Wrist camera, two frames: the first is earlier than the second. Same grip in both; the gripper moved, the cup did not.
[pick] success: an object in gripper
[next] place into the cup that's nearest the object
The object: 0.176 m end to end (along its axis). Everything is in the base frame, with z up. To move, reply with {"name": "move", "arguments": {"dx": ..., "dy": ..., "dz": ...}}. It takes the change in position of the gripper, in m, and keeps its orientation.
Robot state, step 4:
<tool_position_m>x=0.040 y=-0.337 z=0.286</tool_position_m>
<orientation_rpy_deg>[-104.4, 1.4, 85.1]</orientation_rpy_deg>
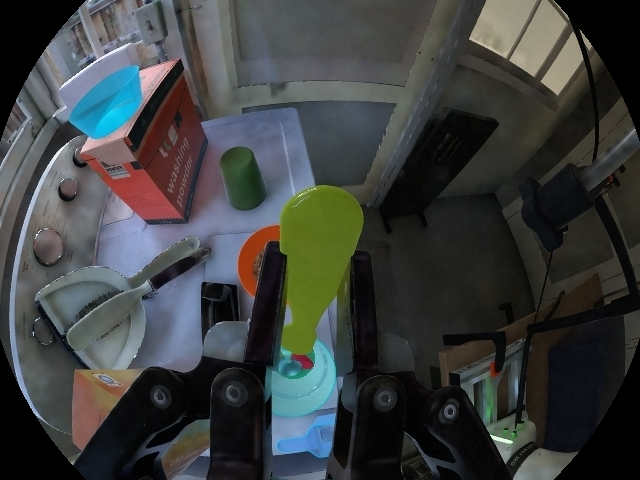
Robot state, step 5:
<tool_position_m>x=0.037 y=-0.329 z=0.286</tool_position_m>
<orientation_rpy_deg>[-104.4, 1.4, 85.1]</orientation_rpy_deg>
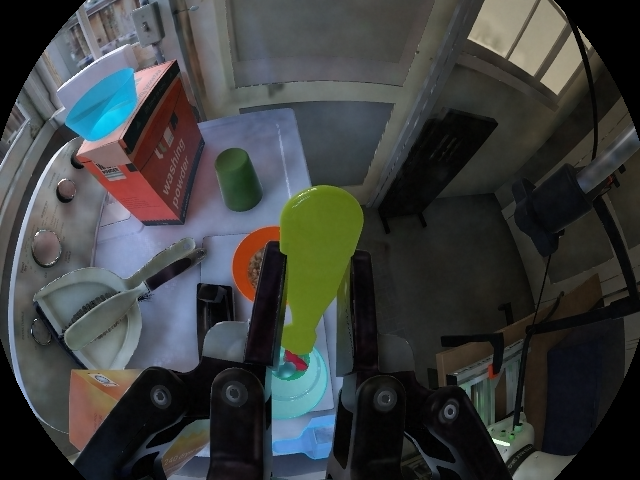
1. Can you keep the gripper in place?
{"name": "move", "arguments": {"dx": 0.000, "dy": 0.000, "dz": 0.000}}
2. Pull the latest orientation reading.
[-104.4, 1.4, 85.1]
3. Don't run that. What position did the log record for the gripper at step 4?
x=0.040 y=-0.337 z=0.286
